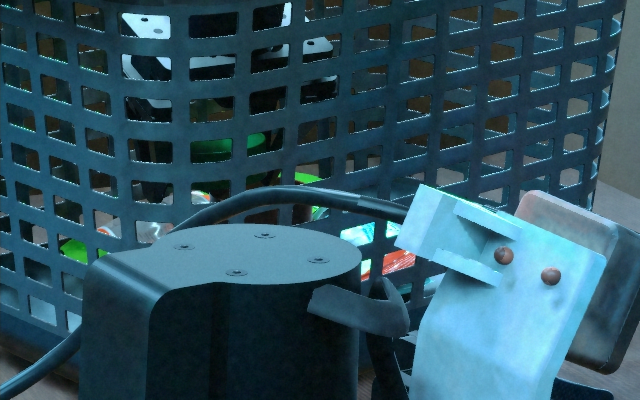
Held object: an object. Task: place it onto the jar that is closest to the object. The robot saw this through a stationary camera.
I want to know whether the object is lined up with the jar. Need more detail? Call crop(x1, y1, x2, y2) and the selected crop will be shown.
crop(20, 0, 350, 330)
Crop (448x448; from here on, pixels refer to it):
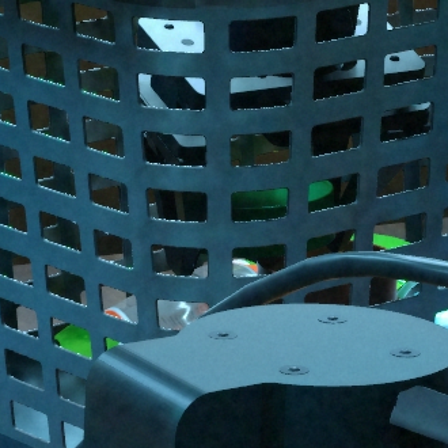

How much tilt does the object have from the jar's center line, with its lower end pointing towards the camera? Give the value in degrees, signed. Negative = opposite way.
1.3

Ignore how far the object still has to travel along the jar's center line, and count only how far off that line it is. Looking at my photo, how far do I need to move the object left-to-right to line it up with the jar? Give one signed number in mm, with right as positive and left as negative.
+29.3 mm

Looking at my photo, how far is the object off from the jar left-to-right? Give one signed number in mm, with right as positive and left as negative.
-29.3 mm

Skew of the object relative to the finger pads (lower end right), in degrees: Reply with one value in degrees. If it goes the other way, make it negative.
0.3

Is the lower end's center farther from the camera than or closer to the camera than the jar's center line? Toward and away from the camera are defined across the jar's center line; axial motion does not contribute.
closer

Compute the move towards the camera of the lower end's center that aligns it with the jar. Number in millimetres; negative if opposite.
-14.4
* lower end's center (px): [256, 237]
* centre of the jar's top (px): [326, 258]
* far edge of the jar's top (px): [326, 238]
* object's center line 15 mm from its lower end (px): [255, 202]
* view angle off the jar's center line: 73.4°
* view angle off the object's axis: 75.1°
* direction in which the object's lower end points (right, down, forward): [0.02, 0.96, 0.27]
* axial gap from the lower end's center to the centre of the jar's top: 13.6 mm
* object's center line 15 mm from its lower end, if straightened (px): [256, 202]
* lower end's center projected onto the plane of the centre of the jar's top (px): [256, 268]
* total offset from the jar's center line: 32.7 mm
